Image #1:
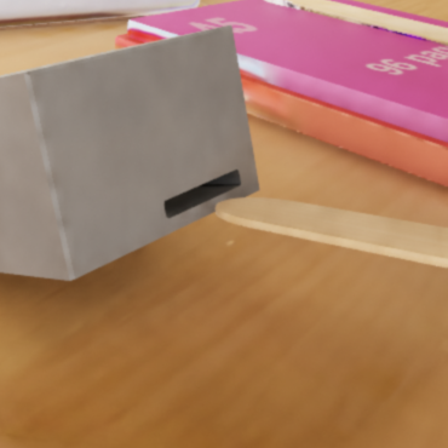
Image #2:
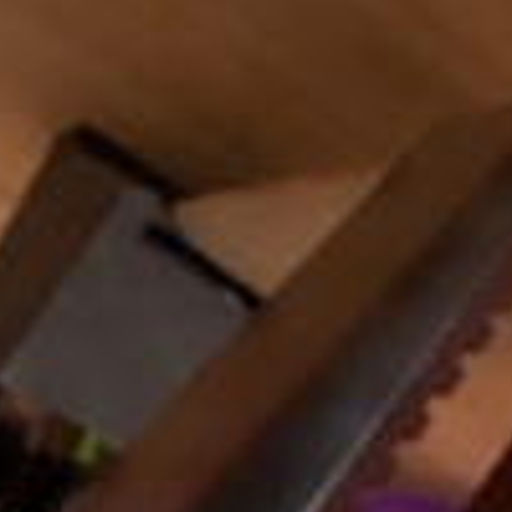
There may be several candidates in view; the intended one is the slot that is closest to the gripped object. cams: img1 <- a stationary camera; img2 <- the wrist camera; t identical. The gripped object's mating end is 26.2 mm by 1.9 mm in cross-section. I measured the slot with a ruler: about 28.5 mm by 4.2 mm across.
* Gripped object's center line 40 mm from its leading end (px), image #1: [403, 237]
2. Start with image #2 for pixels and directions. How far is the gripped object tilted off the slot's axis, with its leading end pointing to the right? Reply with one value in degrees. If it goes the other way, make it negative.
-1
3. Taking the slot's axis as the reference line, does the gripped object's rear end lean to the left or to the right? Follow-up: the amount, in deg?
Right, 1 deg
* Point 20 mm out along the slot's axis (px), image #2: [241, 299]
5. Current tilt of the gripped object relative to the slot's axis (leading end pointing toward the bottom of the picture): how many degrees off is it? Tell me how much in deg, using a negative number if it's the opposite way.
15
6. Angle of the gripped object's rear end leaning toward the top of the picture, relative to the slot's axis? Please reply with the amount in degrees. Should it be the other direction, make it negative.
15
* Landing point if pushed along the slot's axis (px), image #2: [205, 249]
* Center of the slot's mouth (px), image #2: [203, 268]
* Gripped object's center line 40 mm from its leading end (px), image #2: [300, 251]
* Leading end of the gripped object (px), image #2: [210, 253]
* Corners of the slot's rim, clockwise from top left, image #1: [163, 201], [238, 168], [241, 185], [166, 219]
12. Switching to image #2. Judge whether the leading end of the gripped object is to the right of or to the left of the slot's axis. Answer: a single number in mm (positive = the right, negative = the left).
0.5
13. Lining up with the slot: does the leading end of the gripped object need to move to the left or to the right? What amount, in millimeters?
Left, 0.5 mm
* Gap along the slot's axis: 3.0 mm
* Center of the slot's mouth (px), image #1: [204, 192]
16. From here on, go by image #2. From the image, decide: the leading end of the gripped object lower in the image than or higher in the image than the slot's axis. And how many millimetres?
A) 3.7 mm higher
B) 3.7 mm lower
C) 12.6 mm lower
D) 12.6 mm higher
A
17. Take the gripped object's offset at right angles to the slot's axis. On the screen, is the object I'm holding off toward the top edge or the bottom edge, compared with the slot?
top
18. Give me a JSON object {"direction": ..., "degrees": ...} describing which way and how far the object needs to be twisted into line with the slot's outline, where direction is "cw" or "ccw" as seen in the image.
{"direction": "ccw", "degrees": 9}
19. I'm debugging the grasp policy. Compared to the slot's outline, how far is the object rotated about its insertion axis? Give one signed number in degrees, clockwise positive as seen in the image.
9°
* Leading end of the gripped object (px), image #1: [222, 203]
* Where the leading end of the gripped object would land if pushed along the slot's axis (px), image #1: [211, 203]
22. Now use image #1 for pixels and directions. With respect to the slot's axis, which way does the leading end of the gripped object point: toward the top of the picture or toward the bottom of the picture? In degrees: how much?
Up, 10 deg
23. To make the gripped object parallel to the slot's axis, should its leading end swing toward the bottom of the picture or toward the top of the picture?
Down
